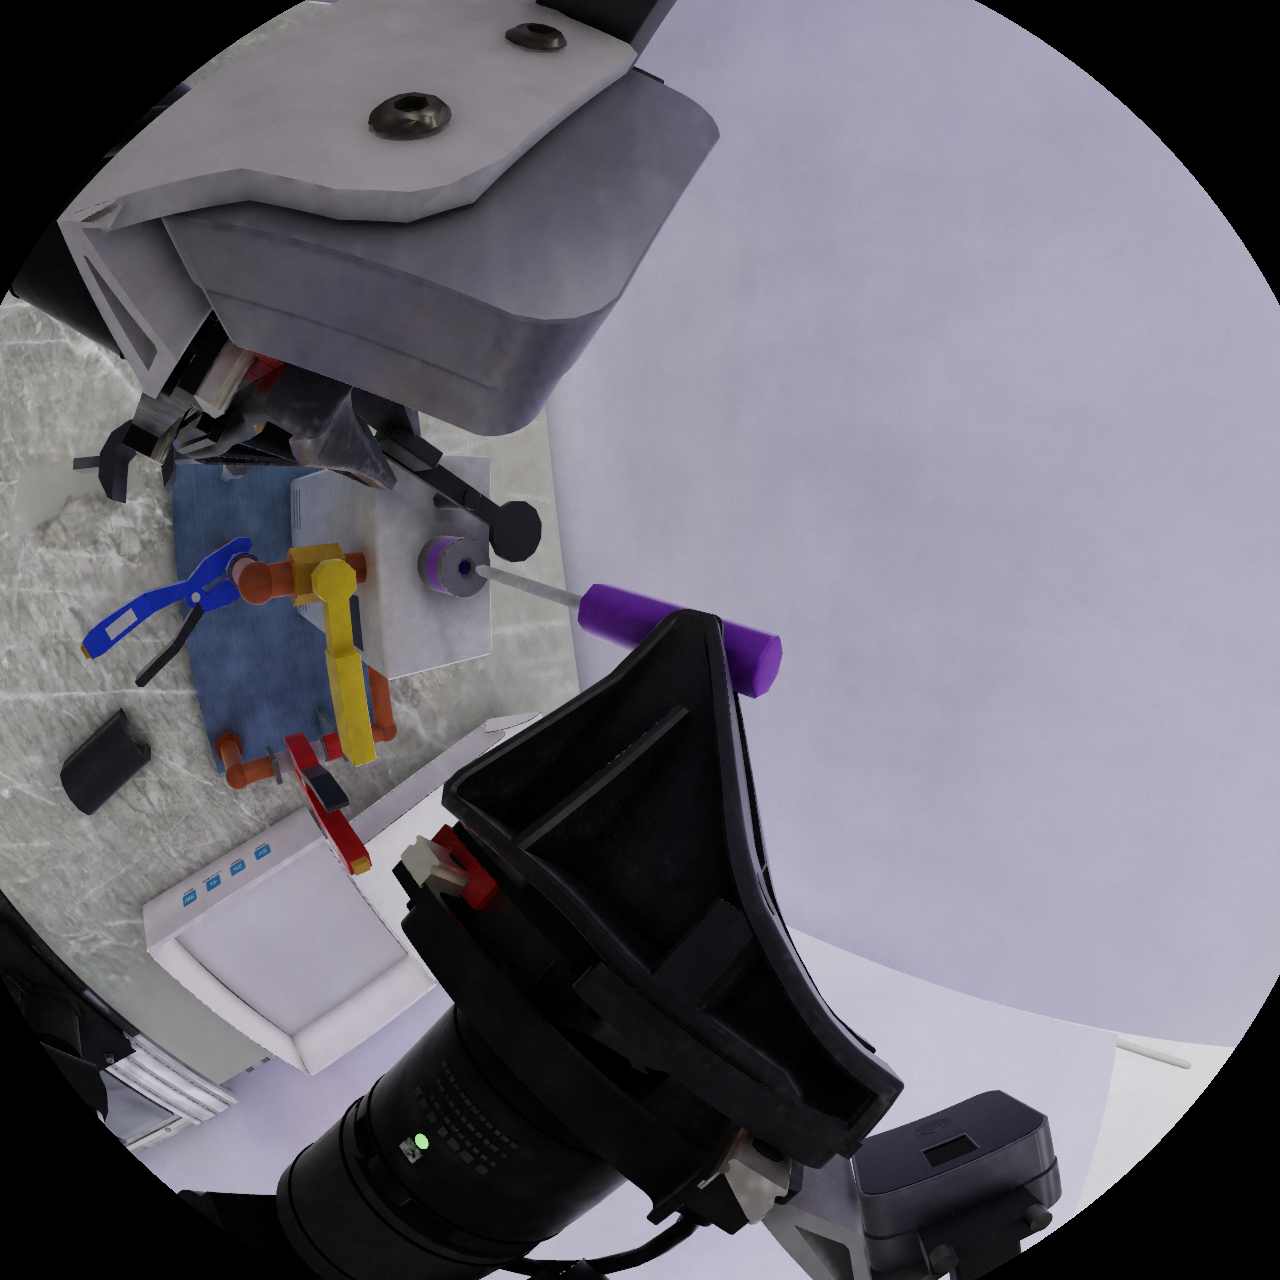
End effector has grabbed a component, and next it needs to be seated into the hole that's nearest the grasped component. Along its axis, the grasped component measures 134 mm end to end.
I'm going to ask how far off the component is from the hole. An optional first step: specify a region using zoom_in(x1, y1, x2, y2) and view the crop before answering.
zoom_in(400, 490, 530, 620)
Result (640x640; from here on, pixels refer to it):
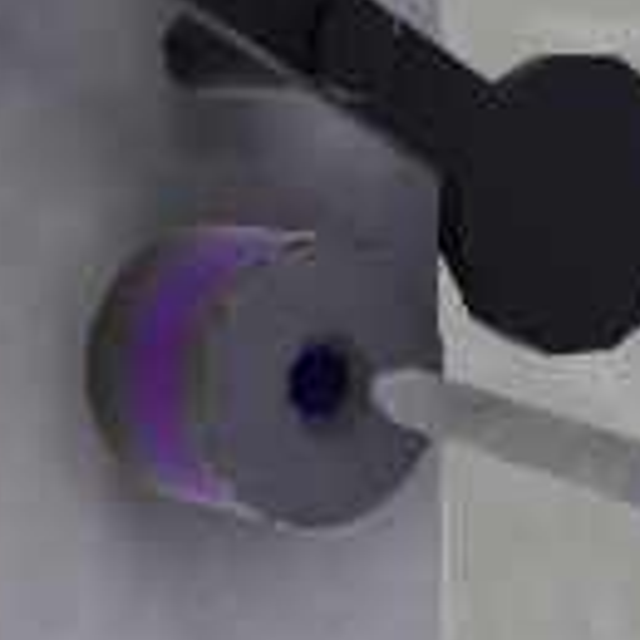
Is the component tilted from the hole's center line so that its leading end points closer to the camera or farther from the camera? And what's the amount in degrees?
closer, 2°
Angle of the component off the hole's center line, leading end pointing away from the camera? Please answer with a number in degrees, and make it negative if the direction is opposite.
-2
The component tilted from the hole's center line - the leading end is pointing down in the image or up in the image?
up
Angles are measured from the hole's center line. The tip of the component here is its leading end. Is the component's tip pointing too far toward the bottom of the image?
No
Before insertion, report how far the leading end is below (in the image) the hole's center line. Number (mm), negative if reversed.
-0.6
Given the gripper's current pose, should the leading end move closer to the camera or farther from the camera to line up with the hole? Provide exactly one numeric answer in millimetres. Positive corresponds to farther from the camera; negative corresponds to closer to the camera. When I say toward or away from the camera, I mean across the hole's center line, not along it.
+5.7
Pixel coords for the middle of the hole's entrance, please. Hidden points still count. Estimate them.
(326,384)
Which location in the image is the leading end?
(382,388)
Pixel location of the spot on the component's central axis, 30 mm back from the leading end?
(591,457)
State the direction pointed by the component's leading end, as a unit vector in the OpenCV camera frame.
[-0.78, -0.28, 0.56]
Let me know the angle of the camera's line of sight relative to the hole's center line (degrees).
32°
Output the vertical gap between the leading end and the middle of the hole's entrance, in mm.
18.3 mm
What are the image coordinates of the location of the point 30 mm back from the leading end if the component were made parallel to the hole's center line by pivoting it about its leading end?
(588,427)
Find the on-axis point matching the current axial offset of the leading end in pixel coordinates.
(433,404)
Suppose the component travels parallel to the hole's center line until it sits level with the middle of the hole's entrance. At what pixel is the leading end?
(277,368)
